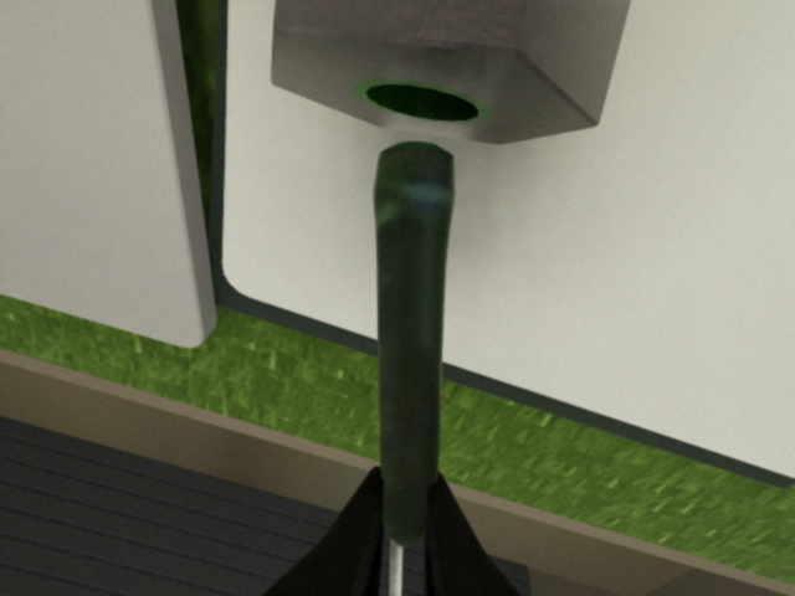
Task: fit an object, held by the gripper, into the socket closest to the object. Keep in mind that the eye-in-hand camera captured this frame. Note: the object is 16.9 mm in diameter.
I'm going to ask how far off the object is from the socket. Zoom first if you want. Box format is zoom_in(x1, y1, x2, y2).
zoom_in(200, 20, 640, 460)
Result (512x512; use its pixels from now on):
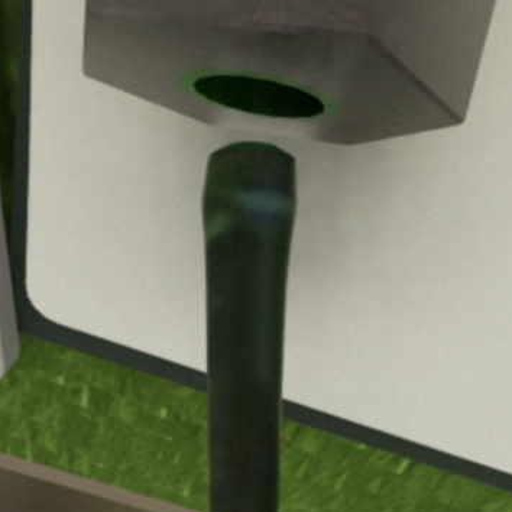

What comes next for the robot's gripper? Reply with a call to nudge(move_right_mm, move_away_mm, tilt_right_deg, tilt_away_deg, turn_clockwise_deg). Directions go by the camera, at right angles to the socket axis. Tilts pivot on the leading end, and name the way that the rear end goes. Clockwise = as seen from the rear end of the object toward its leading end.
nudge(-0.1, -5.4, -9, 4, 0)

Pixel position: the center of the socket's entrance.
[258, 98]

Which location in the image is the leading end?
[250, 147]

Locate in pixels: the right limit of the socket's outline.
[324, 111]

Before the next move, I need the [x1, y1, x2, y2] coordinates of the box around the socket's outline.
[194, 75, 325, 117]

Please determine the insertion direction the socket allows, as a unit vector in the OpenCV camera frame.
[0.17, -0.96, -0.20]

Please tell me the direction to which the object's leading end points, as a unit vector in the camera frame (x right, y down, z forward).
[0.02, -0.99, -0.13]

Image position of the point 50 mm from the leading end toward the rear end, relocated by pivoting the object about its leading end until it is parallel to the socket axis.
[204, 409]

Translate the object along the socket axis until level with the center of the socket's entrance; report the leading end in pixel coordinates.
[257, 107]
